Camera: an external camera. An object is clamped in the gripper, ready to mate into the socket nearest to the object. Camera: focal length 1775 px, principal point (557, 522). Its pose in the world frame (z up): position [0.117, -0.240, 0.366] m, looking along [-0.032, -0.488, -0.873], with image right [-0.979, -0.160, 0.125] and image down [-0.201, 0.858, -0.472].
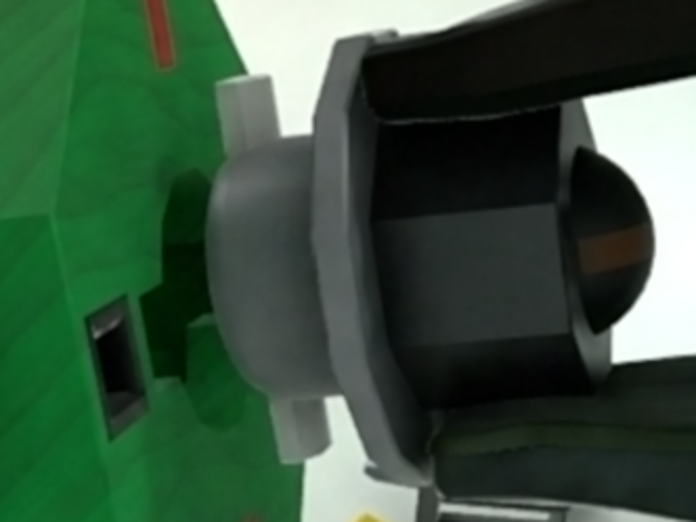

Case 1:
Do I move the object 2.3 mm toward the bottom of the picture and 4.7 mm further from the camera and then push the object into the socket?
Not yet. Tilt the object's tail end 3.7° further from the camera, pivoting on its leading end. Then make that move, and guide it straight in.
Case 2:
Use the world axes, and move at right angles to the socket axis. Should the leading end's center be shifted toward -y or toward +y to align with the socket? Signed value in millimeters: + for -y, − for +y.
1.3
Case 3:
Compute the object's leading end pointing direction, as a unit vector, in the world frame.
[0.94, 0.12, -0.32]
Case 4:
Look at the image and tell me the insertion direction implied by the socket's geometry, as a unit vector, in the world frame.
[0.95, 0.16, -0.28]
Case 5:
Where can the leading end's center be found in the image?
(249, 273)
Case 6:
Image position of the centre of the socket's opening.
(207, 302)
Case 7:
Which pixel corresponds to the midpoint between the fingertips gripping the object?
(421, 266)
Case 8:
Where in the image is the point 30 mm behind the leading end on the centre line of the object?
(566, 243)
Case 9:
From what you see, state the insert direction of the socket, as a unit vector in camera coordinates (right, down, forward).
[-0.99, 0.08, 0.13]
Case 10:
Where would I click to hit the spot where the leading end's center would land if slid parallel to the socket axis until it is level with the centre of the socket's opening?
(189, 279)
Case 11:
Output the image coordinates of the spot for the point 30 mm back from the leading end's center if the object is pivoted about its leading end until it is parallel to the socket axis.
(569, 240)
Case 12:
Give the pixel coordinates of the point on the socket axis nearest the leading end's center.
(266, 296)
